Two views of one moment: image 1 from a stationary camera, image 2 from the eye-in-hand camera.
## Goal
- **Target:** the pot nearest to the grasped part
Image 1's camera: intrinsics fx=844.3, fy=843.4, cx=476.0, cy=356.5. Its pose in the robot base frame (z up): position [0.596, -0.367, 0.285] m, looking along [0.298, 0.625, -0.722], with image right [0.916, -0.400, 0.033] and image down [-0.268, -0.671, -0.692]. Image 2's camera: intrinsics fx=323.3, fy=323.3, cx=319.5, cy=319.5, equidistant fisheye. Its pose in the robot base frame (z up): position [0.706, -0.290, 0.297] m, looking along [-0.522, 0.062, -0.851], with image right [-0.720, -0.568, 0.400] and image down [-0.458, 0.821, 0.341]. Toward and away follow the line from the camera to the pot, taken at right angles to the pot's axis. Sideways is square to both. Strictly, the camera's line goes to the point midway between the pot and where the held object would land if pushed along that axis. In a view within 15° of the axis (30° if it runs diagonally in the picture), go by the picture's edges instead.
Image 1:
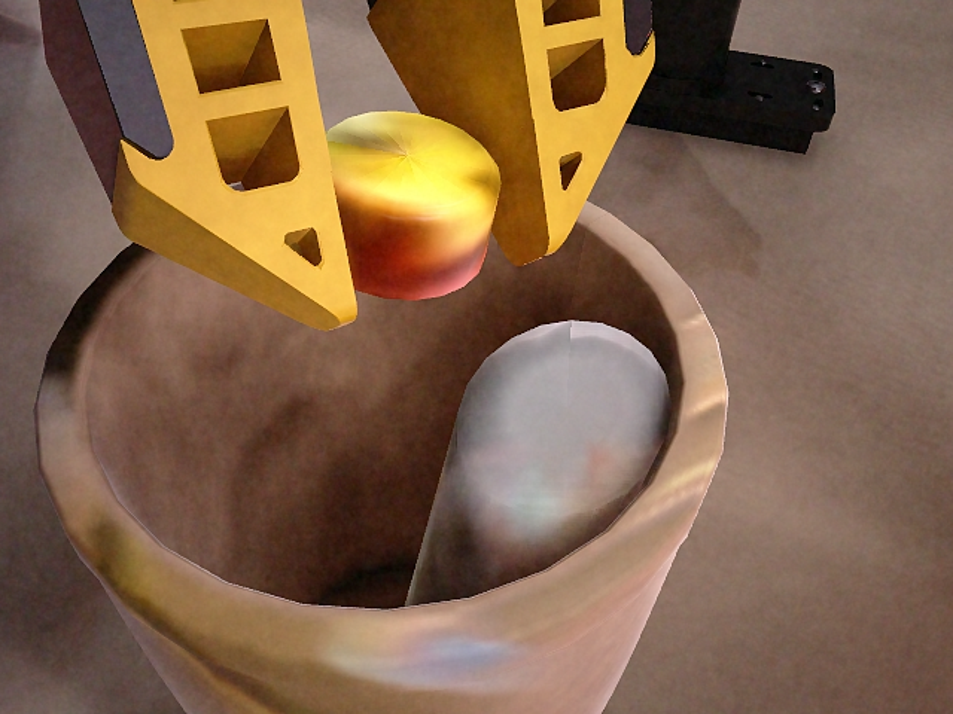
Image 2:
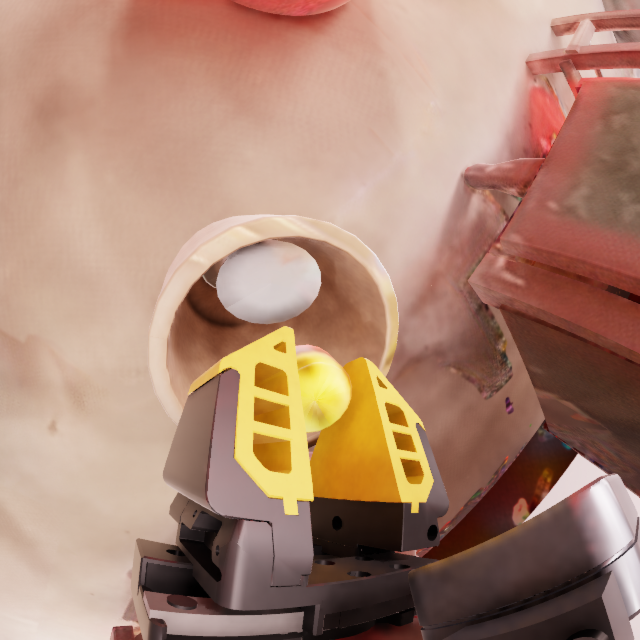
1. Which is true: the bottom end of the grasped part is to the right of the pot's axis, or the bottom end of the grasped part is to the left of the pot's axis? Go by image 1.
right
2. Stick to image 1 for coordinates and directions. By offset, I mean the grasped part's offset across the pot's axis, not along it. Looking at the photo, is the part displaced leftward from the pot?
No
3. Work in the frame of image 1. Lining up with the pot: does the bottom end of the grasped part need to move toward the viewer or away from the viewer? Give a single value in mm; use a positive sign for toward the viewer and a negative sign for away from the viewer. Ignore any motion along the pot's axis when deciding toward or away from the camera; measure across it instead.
+0.7
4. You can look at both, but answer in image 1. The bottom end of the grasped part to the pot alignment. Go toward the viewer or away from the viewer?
toward
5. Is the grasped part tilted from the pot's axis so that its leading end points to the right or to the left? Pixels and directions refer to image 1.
left
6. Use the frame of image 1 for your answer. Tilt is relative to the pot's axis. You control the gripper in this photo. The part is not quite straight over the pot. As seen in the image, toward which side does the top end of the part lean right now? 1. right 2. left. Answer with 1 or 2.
1
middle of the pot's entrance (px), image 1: [390, 338]
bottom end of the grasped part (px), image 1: [397, 240]
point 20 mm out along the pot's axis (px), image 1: [385, 258]
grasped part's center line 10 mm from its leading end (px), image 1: [403, 192]
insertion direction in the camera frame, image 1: [-0.03, 0.69, 0.72]
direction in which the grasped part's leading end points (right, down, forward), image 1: [-0.16, 0.70, 0.70]
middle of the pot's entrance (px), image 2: [288, 357]
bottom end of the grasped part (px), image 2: [302, 380]
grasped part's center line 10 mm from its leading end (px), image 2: [309, 391]
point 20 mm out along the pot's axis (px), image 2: [303, 378]
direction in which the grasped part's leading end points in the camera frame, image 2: [-0.32, -0.25, 0.91]
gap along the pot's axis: 23.3 mm
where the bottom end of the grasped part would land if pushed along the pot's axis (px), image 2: [284, 355]
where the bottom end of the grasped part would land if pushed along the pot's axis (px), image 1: [401, 335]
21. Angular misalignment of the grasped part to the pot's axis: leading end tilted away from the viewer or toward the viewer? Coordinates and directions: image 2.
away
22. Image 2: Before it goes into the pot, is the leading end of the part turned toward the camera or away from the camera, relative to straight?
away
